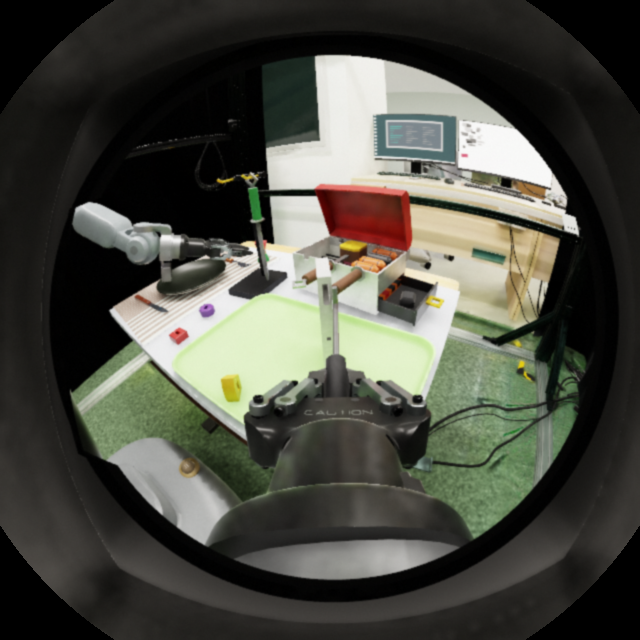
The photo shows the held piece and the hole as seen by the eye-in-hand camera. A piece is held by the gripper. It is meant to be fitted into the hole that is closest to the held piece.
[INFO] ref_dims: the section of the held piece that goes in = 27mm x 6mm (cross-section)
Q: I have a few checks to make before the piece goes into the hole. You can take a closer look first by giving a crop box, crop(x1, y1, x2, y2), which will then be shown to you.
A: crop(290, 240, 400, 350)
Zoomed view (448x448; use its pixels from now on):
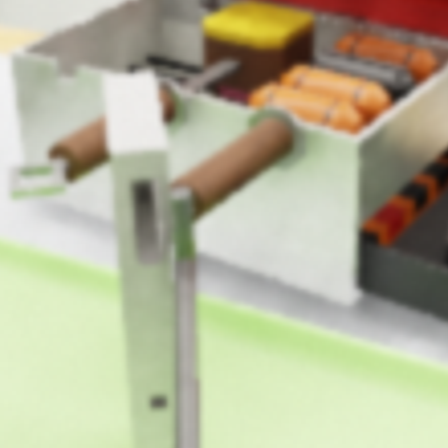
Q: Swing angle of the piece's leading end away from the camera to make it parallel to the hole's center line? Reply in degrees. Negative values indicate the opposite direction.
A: 4
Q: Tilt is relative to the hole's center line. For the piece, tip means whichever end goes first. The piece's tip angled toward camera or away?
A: toward
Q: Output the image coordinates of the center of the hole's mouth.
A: (147, 223)
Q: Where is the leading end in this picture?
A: (183, 225)
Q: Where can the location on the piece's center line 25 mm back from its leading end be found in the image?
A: (184, 278)
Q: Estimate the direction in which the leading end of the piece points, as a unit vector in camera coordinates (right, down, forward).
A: [0.04, -0.64, 0.77]
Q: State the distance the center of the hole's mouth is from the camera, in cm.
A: 30.8 cm
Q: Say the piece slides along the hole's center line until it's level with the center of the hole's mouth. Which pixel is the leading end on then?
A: (182, 220)
